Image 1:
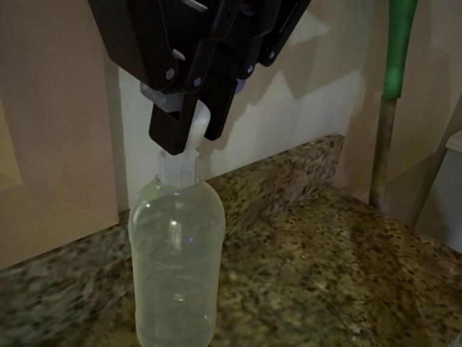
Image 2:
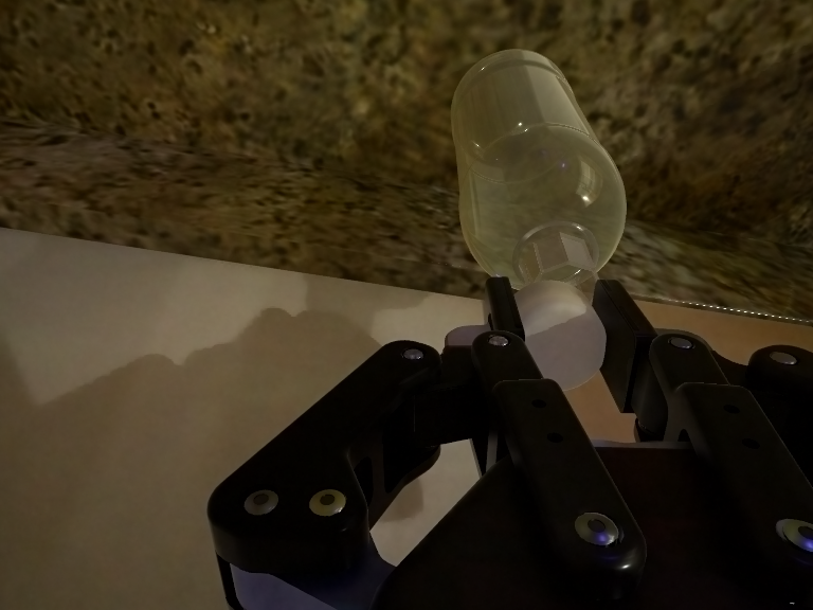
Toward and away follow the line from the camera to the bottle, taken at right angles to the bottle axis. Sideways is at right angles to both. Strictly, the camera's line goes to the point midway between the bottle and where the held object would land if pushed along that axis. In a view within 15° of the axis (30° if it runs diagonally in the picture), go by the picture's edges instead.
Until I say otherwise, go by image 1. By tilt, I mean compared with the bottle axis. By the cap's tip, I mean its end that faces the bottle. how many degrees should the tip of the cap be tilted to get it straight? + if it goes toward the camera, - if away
+12°

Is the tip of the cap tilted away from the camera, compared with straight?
Yes

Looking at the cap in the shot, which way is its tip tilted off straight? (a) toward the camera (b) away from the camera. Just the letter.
b

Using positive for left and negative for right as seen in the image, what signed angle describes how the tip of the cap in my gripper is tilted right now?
15°

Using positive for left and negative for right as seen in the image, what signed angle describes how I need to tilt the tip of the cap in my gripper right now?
-15°

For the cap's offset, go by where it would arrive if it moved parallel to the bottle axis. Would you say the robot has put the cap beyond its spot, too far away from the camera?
Yes

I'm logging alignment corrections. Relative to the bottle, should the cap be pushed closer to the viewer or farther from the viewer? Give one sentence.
It should be pushed closer to the viewer.
